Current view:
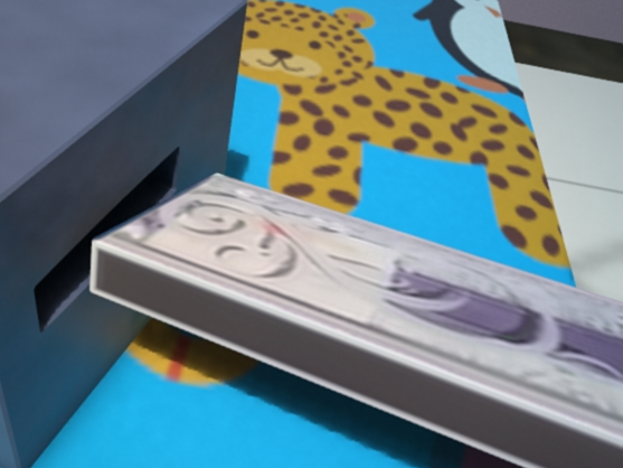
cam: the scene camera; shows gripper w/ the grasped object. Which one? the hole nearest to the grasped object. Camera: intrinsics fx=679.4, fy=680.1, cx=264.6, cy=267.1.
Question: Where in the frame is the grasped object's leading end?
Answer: [159, 224]
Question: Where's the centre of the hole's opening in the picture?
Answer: [115, 231]
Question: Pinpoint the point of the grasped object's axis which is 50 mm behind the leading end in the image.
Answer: [379, 303]
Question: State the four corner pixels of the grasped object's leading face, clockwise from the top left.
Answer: [90, 237], [216, 171], [210, 215], [87, 292]
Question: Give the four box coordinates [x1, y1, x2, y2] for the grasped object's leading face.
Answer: [87, 171, 216, 292]
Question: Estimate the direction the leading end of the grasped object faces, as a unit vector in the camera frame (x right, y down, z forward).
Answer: [-0.90, -0.32, 0.30]
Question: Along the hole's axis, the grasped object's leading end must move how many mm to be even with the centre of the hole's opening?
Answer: 6 mm
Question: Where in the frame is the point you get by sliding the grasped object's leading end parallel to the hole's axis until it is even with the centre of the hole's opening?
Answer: [135, 213]
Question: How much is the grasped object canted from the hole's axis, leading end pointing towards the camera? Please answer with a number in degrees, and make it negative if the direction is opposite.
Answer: -6
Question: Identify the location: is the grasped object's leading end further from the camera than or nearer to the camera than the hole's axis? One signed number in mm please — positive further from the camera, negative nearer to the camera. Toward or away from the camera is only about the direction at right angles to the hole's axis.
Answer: 5
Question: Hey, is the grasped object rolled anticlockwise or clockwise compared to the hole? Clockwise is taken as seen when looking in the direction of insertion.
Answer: clockwise
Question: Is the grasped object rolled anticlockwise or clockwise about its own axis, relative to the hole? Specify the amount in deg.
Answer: clockwise, 18°
